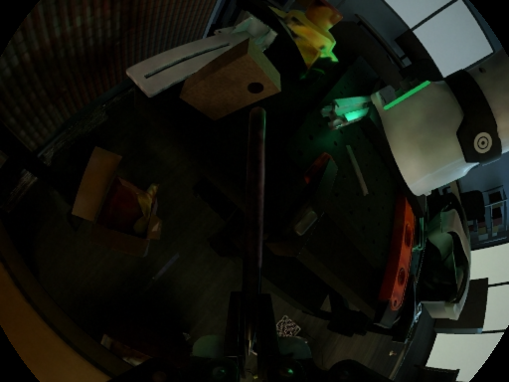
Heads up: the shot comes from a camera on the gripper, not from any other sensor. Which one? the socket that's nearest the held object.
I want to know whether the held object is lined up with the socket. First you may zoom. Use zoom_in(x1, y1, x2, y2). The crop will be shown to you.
zoom_in(200, 50, 310, 160)
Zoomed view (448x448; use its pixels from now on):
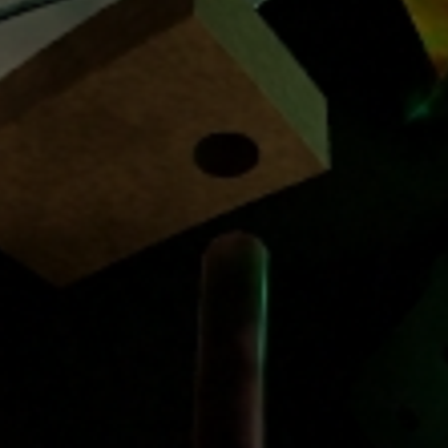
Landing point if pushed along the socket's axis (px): (241, 141)
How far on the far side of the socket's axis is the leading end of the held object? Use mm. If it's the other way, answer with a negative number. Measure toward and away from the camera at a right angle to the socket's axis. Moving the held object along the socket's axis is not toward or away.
-3.2
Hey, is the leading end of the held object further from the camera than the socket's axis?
No
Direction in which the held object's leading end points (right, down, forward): [0.04, -0.98, 0.19]
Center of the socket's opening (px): (226, 155)
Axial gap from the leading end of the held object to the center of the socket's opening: 22.0 mm
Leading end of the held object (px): (236, 245)
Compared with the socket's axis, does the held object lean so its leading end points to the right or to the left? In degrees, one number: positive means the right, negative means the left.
-1
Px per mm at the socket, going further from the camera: 4.5
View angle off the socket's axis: 43 degrees
